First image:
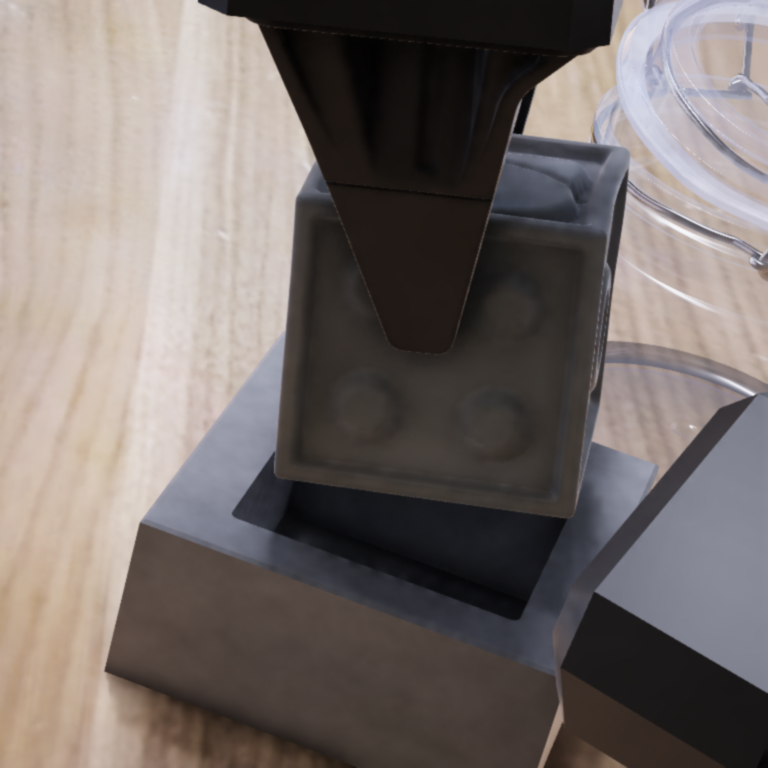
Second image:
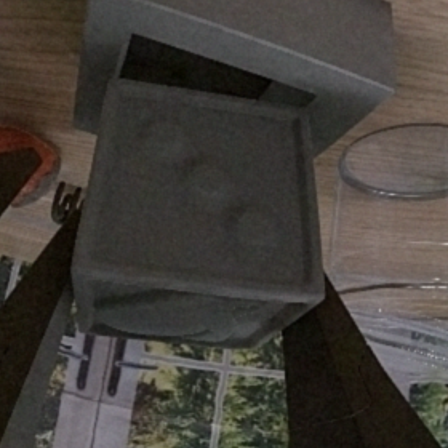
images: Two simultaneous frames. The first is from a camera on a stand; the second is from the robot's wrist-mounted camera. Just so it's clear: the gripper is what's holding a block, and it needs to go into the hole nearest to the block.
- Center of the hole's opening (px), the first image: (413, 498)
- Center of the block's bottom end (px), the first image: (442, 445)
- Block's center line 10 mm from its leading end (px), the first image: (447, 396)
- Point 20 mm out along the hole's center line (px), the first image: (439, 410)
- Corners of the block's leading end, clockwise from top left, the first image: (323, 375), (599, 413), (573, 522), (271, 480)
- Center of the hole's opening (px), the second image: (197, 111)
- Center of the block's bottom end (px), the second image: (193, 149)
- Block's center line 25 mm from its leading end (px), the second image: (188, 221)
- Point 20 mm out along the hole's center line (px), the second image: (184, 167)
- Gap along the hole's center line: 12.1 mm
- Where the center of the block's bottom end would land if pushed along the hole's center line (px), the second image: (200, 115)
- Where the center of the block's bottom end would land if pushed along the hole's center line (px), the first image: (426, 498)
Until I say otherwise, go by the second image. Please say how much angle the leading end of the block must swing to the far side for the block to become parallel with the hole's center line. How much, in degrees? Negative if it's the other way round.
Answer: -10
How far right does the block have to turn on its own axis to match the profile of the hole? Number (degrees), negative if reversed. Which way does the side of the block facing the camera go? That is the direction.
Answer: +6
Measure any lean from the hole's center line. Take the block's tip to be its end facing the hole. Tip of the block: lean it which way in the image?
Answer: Right
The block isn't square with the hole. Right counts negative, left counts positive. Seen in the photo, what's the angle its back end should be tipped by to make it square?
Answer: 7°
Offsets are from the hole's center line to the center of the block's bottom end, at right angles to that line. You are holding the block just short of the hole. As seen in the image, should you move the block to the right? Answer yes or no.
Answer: No
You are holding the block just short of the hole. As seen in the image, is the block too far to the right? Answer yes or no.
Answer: Yes
